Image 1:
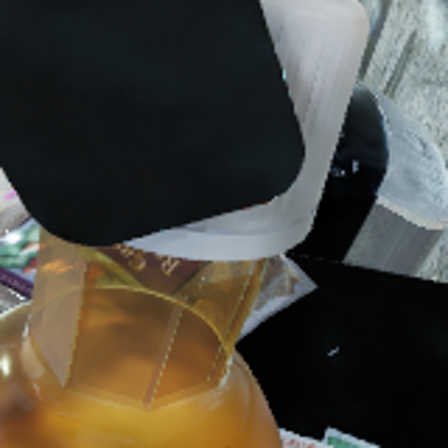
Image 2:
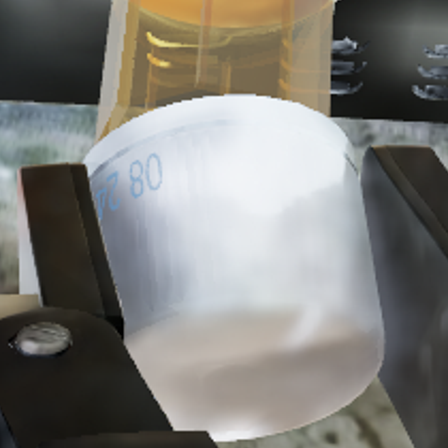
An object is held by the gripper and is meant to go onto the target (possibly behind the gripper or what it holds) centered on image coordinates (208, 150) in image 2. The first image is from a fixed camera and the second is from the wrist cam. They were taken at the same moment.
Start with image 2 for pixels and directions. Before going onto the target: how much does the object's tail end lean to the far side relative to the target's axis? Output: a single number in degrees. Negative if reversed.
-3.7

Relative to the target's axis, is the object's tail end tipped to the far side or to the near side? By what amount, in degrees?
3.7 deg to the near side

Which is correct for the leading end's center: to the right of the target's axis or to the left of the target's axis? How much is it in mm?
0.7 mm right

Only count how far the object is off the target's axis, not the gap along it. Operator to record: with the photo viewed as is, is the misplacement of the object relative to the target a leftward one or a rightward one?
Rightward

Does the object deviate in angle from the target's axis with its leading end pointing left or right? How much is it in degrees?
8.8 deg left

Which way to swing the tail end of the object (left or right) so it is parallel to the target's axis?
left
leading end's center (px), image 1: (180, 184)
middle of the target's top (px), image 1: (172, 217)
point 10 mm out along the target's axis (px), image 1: (192, 146)
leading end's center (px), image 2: (212, 183)
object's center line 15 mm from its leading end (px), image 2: (228, 299)
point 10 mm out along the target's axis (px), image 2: (203, 227)
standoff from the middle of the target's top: 4.3 mm
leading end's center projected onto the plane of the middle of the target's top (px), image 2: (214, 150)
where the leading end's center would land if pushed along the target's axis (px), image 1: (172, 213)
